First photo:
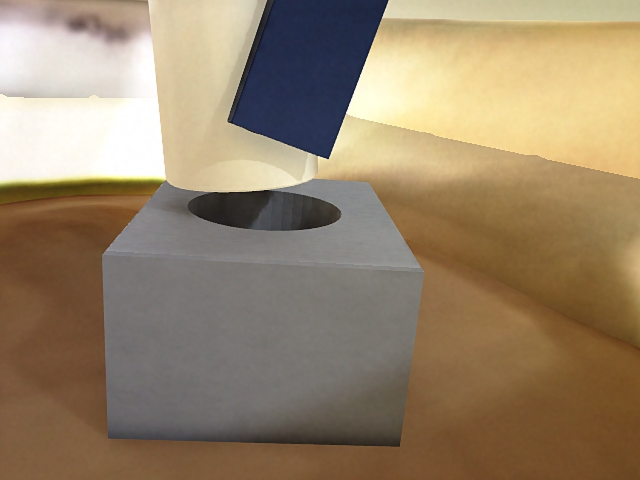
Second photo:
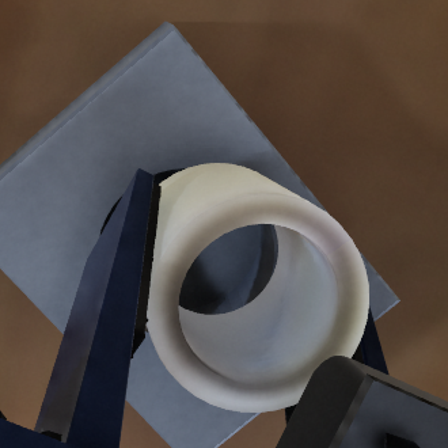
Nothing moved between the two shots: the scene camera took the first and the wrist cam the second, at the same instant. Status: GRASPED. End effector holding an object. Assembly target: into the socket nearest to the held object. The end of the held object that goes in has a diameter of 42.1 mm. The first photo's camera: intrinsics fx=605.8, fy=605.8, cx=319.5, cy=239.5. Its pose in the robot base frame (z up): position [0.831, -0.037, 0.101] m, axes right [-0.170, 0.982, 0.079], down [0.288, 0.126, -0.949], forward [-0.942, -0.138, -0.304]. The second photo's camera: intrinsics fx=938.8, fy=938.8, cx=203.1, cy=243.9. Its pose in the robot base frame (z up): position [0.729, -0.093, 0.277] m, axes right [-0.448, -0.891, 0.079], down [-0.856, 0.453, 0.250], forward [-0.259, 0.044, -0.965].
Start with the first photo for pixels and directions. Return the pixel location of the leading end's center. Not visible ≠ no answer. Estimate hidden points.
[243, 176]
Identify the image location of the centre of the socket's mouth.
[265, 207]
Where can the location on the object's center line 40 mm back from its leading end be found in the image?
[233, 25]
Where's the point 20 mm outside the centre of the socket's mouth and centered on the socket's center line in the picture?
[269, 137]
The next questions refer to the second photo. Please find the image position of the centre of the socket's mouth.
[186, 256]
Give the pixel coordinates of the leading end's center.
[214, 251]
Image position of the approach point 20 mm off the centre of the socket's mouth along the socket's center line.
[192, 279]
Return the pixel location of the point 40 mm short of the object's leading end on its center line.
[252, 295]
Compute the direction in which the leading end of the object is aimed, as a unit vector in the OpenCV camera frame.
[-0.17, -0.20, 0.96]
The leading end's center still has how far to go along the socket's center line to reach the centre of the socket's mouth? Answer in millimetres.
8 mm
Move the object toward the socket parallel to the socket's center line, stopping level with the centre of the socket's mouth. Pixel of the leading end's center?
[211, 243]
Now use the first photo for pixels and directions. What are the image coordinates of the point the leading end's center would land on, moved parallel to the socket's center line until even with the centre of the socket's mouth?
[241, 205]
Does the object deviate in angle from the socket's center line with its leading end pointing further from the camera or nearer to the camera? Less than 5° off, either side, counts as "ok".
ok
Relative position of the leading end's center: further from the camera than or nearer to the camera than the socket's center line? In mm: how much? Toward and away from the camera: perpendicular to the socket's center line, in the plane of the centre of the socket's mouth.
Further, 2 mm
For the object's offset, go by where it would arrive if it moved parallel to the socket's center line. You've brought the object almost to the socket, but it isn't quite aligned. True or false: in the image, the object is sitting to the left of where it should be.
True
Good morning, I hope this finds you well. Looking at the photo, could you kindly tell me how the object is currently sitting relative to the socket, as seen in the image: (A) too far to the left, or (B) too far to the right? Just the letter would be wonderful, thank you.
A
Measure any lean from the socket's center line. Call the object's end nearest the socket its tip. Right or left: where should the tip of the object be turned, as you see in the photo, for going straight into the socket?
left
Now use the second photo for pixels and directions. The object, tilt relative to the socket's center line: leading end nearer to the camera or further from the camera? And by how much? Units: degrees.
Further, 1.1°
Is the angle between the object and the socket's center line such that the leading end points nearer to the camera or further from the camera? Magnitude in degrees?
Further, 1.1°
